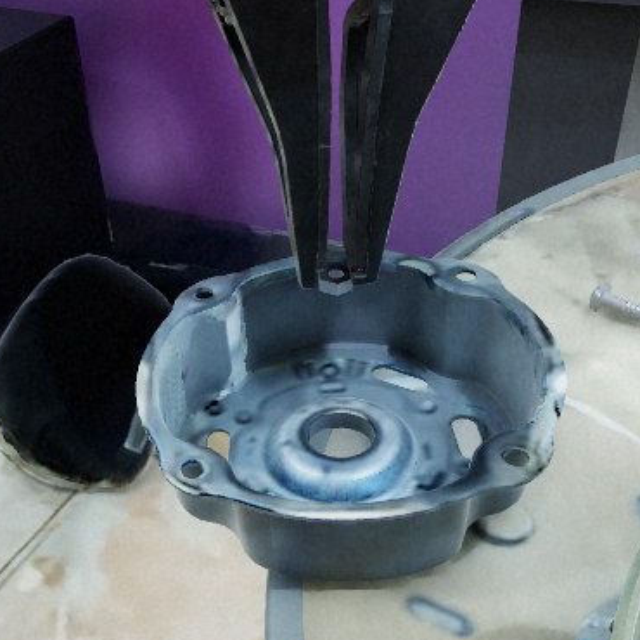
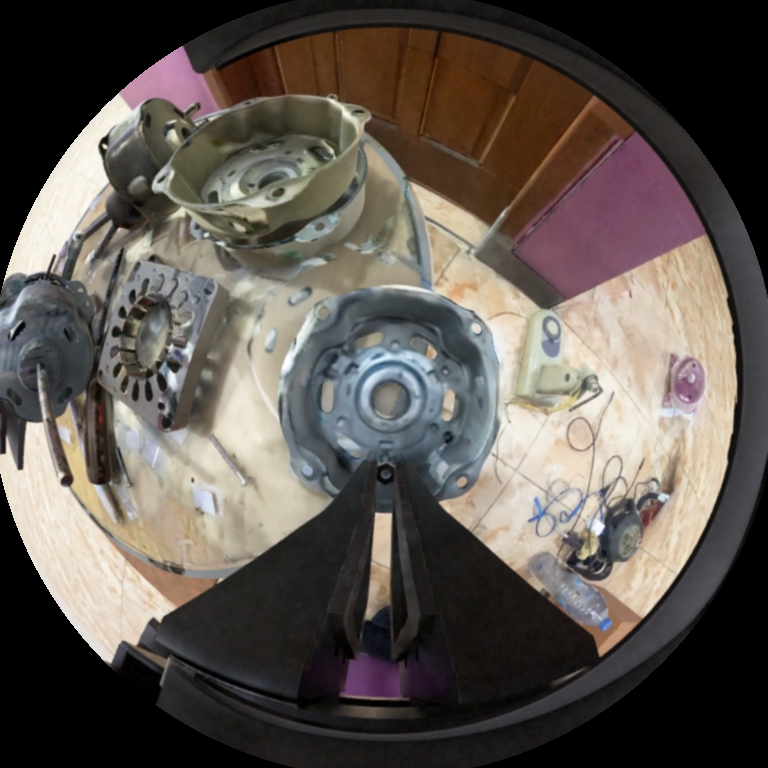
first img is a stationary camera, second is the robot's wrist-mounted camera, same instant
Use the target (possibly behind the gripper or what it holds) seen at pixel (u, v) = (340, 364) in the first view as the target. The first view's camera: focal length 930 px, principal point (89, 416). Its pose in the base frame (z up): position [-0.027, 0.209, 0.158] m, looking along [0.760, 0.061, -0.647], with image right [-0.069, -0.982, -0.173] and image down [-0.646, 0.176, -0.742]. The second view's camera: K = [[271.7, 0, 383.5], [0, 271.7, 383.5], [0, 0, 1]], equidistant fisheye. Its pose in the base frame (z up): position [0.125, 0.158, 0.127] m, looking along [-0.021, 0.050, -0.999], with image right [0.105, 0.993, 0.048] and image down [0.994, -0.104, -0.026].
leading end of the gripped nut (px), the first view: (335, 285)
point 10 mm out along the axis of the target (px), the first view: (340, 327)
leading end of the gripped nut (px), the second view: (385, 471)
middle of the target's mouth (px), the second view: (394, 400)
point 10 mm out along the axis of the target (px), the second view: (396, 401)
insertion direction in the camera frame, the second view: [-0.05, 0.03, 1.00]
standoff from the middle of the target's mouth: 2.4 mm
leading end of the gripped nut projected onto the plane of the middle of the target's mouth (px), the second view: (385, 469)
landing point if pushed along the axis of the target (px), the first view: (335, 294)
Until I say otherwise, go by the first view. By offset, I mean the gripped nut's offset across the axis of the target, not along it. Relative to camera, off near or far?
Far
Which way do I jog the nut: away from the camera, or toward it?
toward
